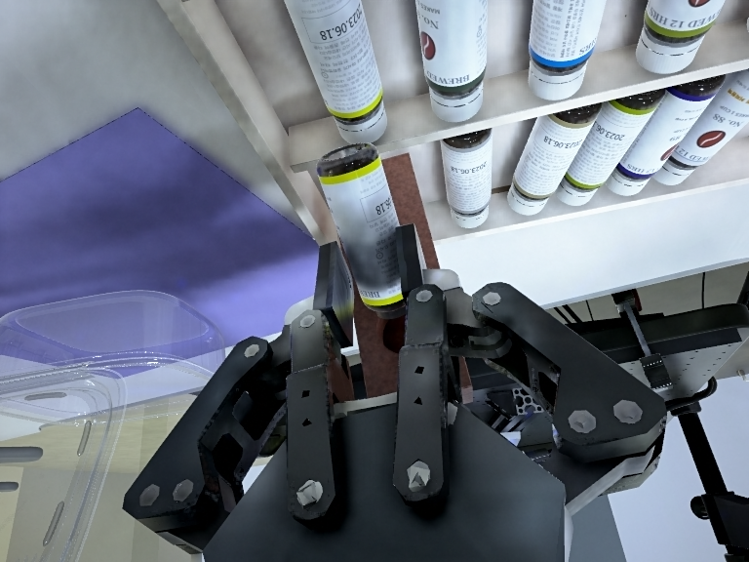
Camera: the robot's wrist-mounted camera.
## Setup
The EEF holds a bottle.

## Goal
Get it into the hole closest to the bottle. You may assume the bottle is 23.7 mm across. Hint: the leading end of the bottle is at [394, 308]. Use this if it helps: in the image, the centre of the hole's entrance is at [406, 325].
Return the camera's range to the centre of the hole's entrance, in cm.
21.6 cm

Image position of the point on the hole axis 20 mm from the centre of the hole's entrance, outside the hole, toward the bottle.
[400, 308]

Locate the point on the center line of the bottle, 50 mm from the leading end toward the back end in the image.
[359, 200]

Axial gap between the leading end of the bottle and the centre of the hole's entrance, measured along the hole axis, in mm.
8.7 mm

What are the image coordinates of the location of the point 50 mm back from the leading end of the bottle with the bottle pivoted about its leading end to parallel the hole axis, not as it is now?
[371, 255]

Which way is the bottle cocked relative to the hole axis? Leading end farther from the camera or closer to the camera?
Closer

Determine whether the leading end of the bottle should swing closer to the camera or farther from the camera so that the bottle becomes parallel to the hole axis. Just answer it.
Farther

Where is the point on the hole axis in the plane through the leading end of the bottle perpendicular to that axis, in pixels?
[403, 318]

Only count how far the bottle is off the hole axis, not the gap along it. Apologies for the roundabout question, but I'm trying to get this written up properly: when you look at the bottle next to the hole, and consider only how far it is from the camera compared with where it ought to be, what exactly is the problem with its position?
It's too far from the camera

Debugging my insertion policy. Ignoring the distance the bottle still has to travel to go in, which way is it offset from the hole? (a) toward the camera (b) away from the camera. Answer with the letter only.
b

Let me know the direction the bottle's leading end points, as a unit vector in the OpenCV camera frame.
[0.28, 0.84, 0.46]

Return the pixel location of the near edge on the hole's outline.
[417, 352]

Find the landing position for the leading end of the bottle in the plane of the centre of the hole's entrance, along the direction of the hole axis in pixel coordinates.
[397, 315]

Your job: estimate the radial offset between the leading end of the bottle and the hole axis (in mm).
6.2 mm
